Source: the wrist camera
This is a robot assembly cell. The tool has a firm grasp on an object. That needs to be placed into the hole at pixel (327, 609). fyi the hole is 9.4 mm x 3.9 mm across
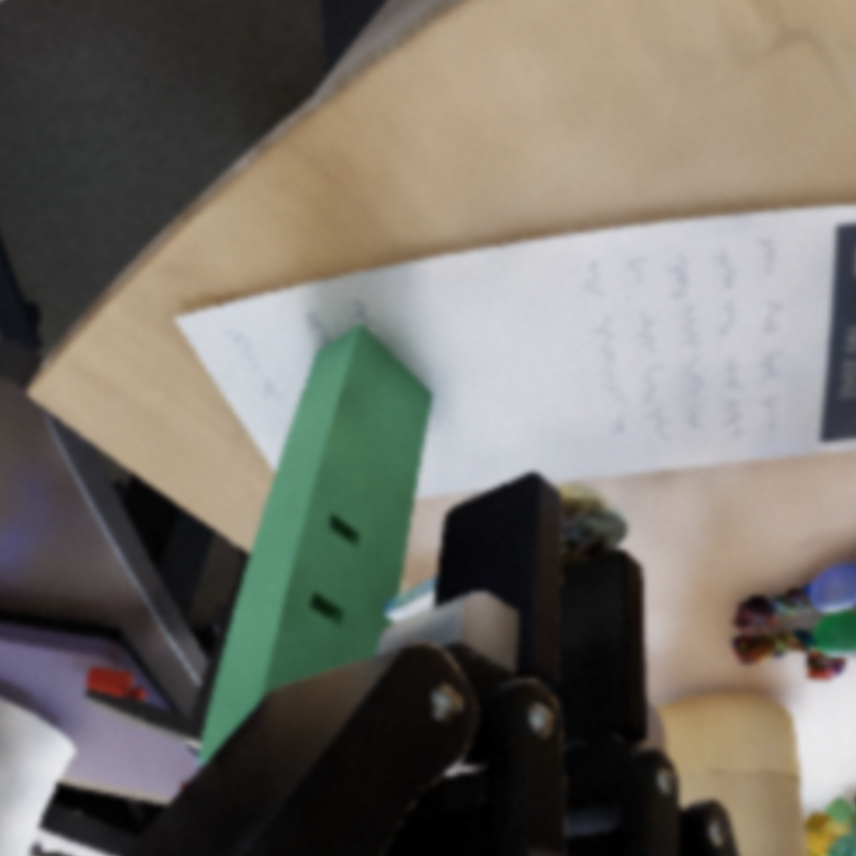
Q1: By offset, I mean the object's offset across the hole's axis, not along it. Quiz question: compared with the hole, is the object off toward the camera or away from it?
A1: Away from it

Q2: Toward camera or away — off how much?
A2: 5.9 mm away from the camera.

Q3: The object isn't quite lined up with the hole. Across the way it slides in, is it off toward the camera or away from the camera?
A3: away

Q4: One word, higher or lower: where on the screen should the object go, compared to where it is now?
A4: higher

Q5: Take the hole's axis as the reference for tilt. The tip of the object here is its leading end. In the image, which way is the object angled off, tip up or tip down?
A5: Tip down
